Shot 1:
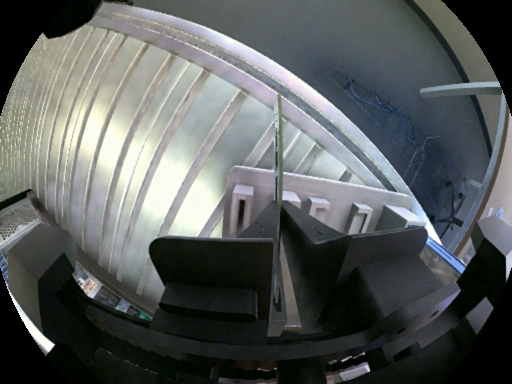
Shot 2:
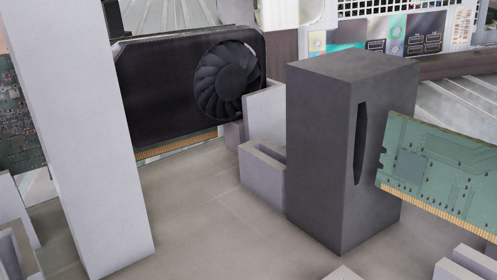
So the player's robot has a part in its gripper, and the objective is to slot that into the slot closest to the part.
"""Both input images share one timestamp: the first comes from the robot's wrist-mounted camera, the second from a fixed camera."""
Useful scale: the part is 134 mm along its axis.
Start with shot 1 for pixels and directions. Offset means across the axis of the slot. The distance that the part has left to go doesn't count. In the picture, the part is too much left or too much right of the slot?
Too much left
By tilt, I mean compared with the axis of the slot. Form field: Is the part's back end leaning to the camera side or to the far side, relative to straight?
The back end leans 2.5° to the far side.
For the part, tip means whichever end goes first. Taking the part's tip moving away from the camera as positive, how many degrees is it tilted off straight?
-2.5°
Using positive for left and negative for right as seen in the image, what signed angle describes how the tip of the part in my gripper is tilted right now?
-10.4°
